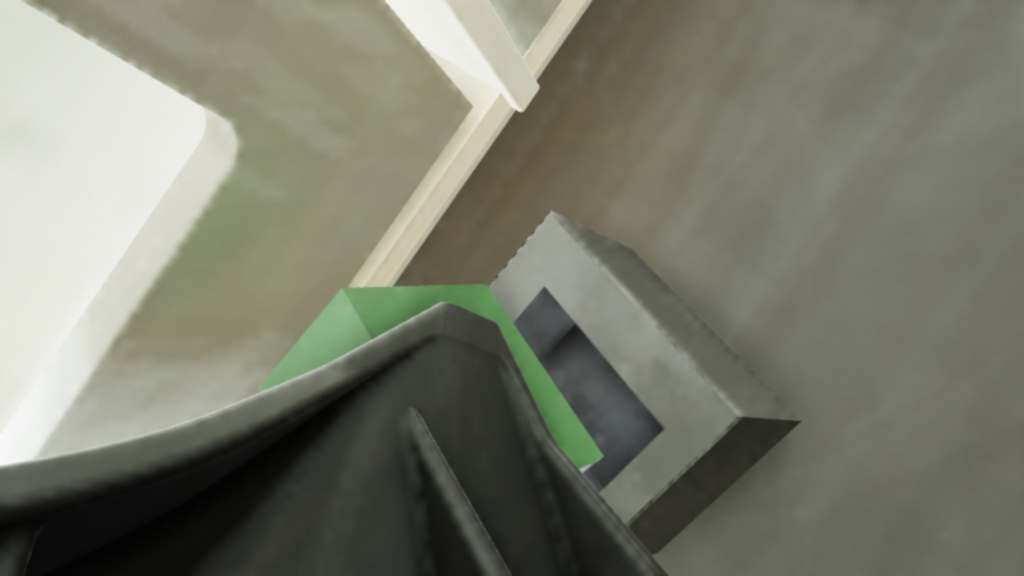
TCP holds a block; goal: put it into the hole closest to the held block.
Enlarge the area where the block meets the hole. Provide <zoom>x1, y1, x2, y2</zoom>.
<zoom>350, 116, 810, 576</zoom>
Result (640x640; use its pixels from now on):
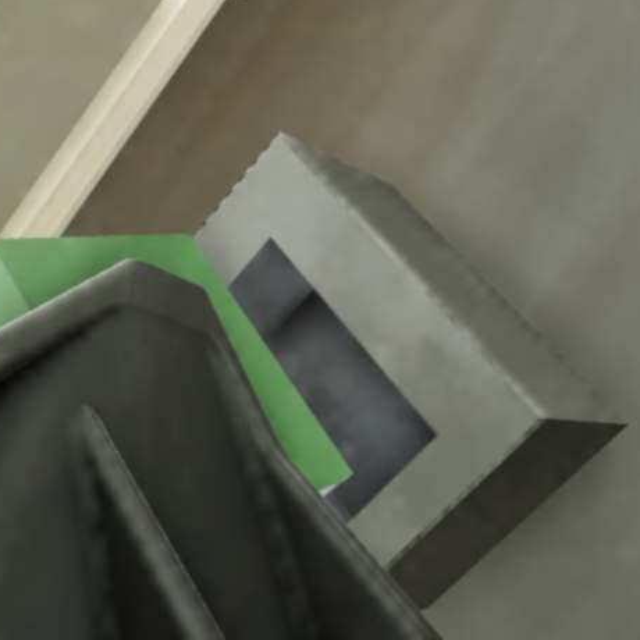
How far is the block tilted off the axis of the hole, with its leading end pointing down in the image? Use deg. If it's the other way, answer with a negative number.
-11
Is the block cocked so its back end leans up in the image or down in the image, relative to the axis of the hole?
down
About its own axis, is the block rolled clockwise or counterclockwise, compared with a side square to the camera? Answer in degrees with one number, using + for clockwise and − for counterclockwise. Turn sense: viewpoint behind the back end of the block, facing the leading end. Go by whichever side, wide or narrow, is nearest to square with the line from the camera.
-21
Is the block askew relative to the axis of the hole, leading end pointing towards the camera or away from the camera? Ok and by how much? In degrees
3° away
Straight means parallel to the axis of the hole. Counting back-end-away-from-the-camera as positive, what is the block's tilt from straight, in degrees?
-3 degrees
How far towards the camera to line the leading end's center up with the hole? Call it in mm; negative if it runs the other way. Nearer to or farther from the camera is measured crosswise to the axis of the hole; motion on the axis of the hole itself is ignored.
+2.8
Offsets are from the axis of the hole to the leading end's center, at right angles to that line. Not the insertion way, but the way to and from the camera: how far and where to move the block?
2.8 mm closer to the camera
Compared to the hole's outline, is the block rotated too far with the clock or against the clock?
with
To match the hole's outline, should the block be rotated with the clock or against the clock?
against
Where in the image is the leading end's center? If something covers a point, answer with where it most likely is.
[205, 402]
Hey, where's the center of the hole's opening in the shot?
[287, 393]
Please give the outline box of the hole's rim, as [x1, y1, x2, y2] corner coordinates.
[166, 236, 437, 565]
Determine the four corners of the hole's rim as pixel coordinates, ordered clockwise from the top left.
[270, 236], [437, 434], [305, 565], [166, 359]
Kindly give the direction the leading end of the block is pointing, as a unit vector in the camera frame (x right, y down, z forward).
[0.55, -0.02, 0.83]
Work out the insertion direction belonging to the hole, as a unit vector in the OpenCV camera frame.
[0.59, 0.17, 0.79]
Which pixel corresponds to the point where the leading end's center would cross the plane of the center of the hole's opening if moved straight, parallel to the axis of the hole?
[270, 406]
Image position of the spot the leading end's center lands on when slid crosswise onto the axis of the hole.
[222, 387]
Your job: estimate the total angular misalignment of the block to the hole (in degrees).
11
